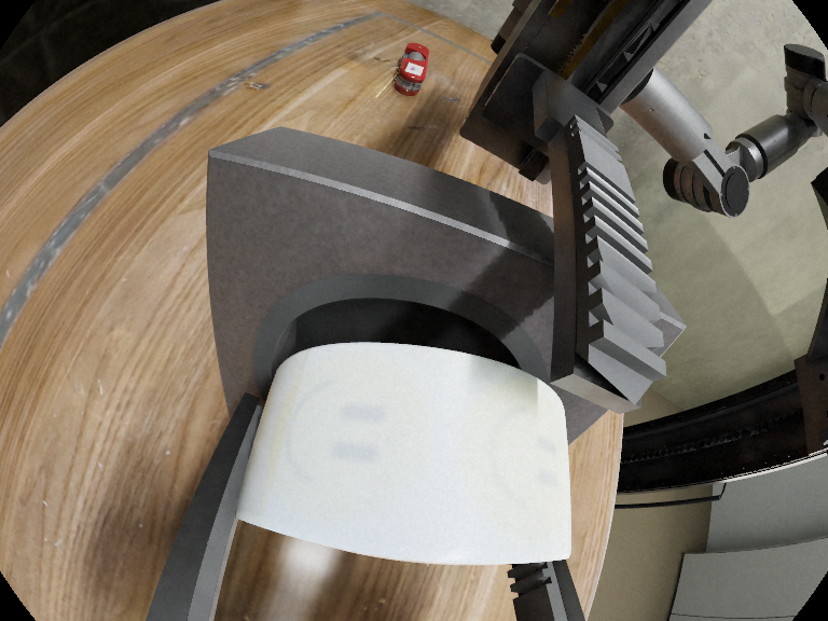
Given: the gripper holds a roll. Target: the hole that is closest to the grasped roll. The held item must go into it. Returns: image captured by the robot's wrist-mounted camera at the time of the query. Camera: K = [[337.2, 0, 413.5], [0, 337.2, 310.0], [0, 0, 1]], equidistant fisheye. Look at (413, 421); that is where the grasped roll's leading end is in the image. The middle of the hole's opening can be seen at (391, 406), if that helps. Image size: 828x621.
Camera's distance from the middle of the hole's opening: 8.7 cm
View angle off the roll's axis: 70°
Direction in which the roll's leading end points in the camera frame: [0.13, -0.77, 0.62]
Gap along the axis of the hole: 7 mm
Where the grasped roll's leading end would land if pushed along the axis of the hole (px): (417, 397)
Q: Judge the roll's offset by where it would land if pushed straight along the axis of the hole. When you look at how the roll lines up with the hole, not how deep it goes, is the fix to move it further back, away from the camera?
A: Yes
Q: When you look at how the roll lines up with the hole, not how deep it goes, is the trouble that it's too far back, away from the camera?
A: No
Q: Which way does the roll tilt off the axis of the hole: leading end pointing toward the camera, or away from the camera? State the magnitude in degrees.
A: Toward, 15°
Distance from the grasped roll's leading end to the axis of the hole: 8 mm
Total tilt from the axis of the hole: 15°
